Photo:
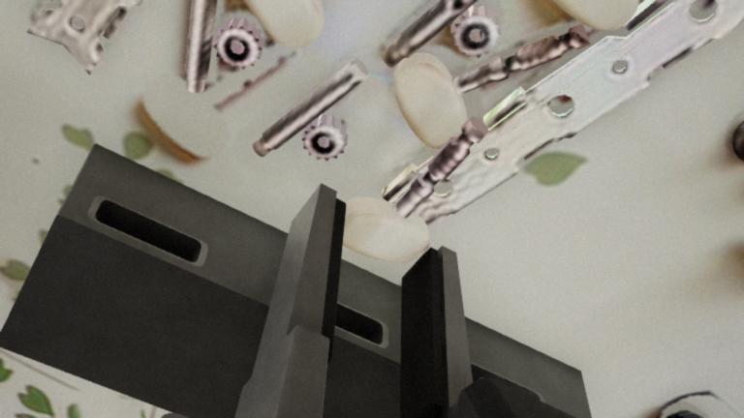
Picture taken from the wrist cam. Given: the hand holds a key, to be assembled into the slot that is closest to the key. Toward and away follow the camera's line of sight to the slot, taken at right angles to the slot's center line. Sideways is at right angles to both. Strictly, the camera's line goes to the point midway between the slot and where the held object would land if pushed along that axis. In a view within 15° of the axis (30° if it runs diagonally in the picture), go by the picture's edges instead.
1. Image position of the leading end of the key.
(365, 249)
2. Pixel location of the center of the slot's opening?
(339, 315)
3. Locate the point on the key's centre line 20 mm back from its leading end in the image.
(416, 193)
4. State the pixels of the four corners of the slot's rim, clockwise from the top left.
(296, 285), (382, 323), (382, 346), (293, 307)
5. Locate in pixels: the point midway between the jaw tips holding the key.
(374, 239)
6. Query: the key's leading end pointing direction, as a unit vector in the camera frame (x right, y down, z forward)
[-0.56, 0.64, 0.53]
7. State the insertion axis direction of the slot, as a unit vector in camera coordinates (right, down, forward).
[-0.52, 0.67, 0.53]
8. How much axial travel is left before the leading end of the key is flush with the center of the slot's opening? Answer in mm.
22 mm
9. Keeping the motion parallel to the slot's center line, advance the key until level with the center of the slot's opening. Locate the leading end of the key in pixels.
(319, 308)
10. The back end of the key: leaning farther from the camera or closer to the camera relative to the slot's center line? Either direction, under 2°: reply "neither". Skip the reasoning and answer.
neither
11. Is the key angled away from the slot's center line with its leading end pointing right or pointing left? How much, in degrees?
3° left
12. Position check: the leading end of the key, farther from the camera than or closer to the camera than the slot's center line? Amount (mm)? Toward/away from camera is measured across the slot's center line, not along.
3 mm closer
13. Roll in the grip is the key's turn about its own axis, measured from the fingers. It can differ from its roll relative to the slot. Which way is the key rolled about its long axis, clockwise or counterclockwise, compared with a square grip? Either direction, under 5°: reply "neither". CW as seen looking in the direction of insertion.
Counterclockwise
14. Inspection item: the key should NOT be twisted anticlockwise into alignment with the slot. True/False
True
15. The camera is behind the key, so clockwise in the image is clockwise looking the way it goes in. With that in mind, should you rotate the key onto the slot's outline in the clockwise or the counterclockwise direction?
Rotate it in the clockwise direction.
